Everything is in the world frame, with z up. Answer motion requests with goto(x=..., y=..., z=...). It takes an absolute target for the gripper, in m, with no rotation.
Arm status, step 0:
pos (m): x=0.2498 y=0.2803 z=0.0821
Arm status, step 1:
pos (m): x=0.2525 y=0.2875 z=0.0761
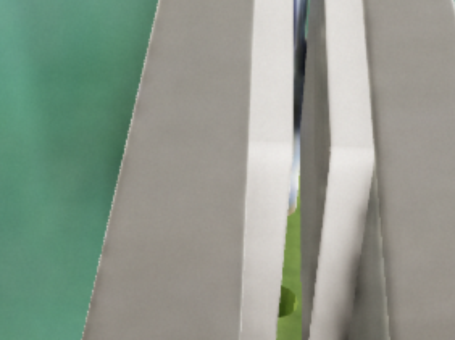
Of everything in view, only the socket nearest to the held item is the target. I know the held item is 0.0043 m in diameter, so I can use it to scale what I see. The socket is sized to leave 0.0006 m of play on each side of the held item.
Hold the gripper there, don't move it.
goto(x=0.2525, y=0.2875, z=0.0761)
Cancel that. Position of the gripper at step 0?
x=0.2498 y=0.2803 z=0.0821
